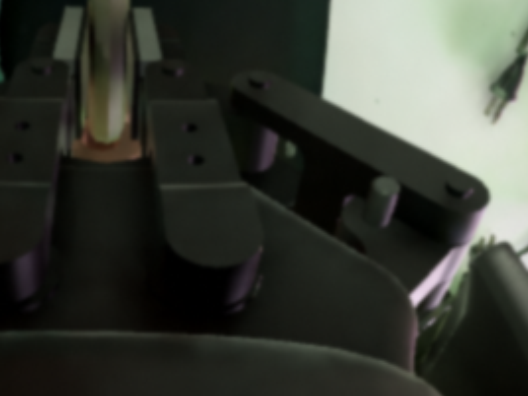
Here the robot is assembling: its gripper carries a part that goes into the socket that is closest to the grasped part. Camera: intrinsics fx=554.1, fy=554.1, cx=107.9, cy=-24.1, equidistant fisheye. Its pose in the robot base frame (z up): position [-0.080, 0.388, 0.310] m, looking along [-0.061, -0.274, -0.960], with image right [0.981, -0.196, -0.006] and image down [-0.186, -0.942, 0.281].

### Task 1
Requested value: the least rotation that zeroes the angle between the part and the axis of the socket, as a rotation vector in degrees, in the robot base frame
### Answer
[-8, 2, 1]
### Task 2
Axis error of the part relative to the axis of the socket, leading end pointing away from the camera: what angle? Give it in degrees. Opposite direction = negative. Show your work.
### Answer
Leading end at [106, 132]
30 mm back along its center line: [106, 54]
If it were straight, that would be at [106, 47]
The difference has a component of 5.7 px towards the camera
At about 1.38 px/mm, that's 5.7 / 1.38 = 4.1 mm
Its rear end leans asin(4.1 / 30) = 8° that way, so its leading end points away from the camera
=> 8
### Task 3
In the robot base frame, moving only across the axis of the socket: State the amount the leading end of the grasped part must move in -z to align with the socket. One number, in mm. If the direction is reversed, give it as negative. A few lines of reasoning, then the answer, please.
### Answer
Move right ≈ -1.6 mm, along [0.98, -0.20, -0.02]
Move away from the camera ≈ 0.4 mm, along [-0.02, 0.00, -1.00]
z: -1.6 × -0.02 + 0.4 × -1.0 = -0.4 mm
=> 0.4
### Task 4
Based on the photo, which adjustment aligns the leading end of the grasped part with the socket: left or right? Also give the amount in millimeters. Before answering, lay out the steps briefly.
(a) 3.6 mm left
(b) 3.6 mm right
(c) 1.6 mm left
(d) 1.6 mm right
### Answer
Leading end at [106, 132], socket at [101, 139]
Gap along the axis ≈ 2.9 mm
Pushed straight in, it lands at [106, 139]
Its miss has a component of 5.0 px right
Scale that way ≈ 3.1 px/mm
Offset = 5.0 / 3.1 = 1.6 mm
=> c
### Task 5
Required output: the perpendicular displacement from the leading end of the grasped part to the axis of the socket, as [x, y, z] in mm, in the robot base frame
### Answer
[-1.6, 0.3, -0.3]
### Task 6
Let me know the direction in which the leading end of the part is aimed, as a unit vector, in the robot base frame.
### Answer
[-0.20, -0.97, -0.14]
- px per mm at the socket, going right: 3.1
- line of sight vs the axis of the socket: 57°
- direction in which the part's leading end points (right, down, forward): [-0.01, 0.91, 0.41]
